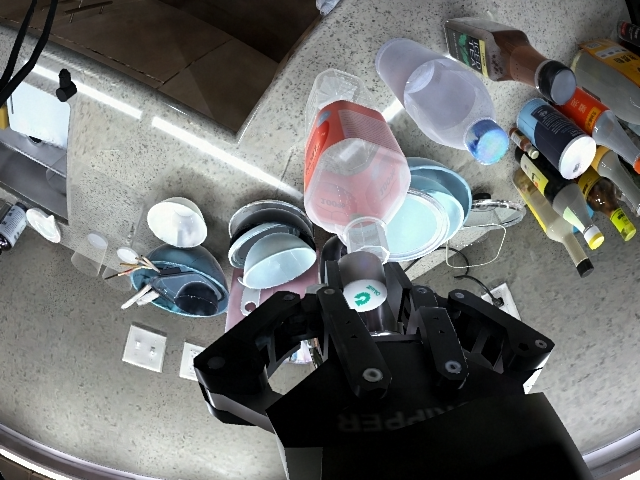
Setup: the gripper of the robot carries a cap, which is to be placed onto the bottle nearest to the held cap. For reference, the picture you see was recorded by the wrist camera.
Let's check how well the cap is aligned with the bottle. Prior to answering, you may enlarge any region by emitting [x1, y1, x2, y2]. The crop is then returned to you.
[300, 230, 400, 330]
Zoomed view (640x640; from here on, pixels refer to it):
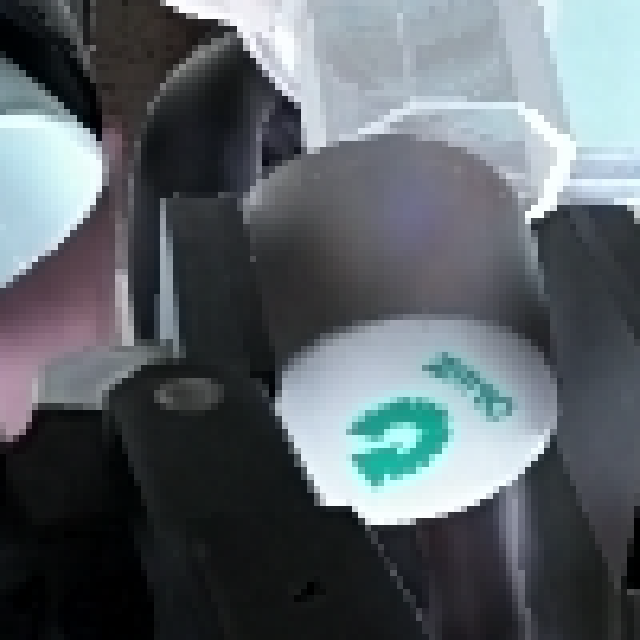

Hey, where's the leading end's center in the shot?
(374, 258)

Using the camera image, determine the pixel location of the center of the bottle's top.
(443, 180)

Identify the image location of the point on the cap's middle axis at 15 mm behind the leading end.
(390, 363)

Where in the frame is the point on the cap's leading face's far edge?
(394, 368)

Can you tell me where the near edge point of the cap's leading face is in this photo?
(351, 135)

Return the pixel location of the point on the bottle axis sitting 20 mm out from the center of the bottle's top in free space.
(471, 344)

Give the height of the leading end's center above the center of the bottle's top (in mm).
6.6

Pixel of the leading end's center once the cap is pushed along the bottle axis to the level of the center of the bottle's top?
(366, 206)

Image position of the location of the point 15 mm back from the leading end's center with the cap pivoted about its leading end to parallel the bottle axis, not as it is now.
(391, 384)

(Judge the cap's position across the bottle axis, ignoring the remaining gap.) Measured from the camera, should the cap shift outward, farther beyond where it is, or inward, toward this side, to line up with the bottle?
Inward

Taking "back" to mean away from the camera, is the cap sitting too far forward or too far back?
too far back

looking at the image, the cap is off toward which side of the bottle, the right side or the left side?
the left side

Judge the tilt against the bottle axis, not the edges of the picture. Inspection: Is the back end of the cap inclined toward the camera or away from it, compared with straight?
The back end is inclined 13.5° toward the camera.
